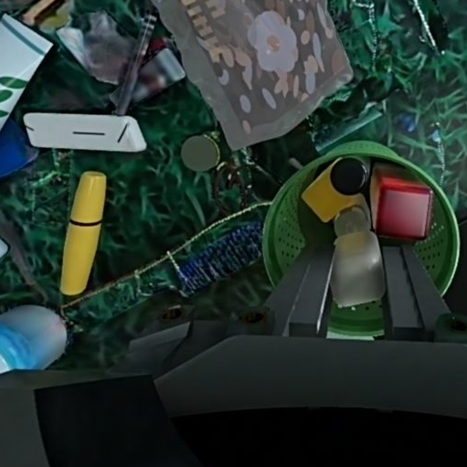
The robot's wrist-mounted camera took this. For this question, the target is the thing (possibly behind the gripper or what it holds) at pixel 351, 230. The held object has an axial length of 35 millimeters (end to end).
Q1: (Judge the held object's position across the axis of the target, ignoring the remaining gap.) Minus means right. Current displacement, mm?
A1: -4.5 mm
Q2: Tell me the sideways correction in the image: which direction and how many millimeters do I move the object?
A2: Left, 4.5 mm
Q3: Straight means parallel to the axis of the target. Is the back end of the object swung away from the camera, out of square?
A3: No
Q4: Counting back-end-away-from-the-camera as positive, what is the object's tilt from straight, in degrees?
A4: -3 degrees
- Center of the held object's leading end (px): [357, 252]
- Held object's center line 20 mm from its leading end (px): [357, 269]
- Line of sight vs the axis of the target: 20°
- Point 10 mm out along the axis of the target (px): [350, 236]
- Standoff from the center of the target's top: 32.2 mm
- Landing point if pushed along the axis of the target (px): [358, 230]
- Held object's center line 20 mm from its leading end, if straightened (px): [357, 271]
